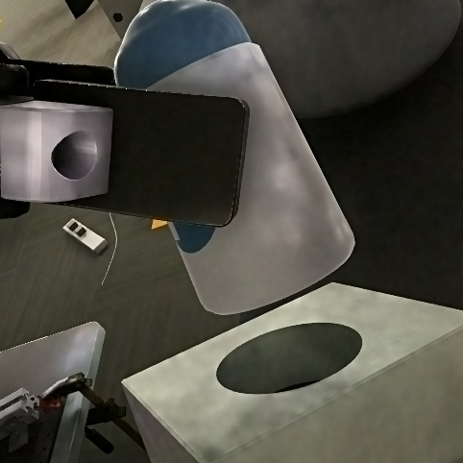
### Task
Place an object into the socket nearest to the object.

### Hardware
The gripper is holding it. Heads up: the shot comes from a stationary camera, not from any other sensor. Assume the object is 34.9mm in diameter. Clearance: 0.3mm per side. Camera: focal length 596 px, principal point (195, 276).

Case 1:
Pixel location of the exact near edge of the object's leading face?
(287, 301)
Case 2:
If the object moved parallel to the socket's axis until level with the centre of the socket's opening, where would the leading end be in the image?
(306, 370)
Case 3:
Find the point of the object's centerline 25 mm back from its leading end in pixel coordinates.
(231, 172)
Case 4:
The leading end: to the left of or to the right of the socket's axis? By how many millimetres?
3 mm right
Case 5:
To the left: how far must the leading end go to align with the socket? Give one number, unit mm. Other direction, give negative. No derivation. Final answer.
3
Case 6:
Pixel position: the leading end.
(280, 279)
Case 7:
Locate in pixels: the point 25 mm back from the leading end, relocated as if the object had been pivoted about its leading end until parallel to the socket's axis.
(248, 166)
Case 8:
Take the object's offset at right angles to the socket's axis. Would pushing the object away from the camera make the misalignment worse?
No
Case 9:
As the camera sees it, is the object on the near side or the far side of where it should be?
the near side
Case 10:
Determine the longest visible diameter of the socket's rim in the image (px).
149
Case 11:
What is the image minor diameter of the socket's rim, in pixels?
62
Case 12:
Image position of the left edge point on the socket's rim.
(216, 373)
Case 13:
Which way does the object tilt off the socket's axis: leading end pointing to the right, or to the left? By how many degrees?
8° right
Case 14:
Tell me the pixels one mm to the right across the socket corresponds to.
4.2
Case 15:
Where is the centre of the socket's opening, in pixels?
(287, 355)
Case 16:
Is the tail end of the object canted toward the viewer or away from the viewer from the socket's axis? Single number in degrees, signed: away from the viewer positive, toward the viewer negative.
3
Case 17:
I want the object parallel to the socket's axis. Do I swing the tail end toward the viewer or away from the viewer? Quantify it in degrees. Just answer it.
3° toward
